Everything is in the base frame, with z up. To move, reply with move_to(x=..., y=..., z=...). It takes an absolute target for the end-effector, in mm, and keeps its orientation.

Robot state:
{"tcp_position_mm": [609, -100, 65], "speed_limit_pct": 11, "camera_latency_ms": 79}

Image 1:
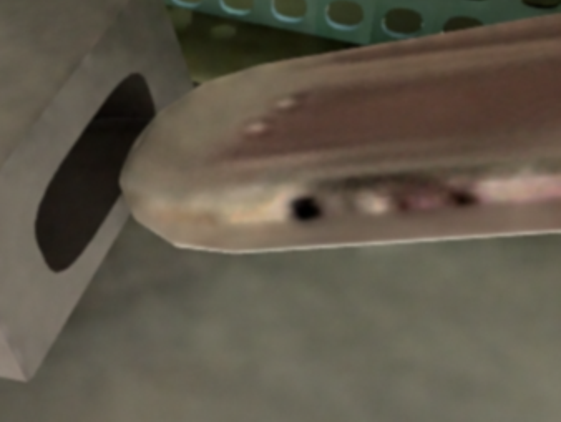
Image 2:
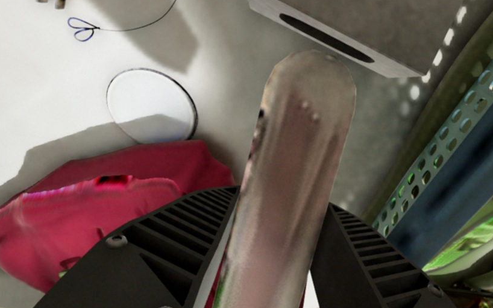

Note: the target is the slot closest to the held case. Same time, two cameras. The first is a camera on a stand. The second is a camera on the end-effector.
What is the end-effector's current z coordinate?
65 mm
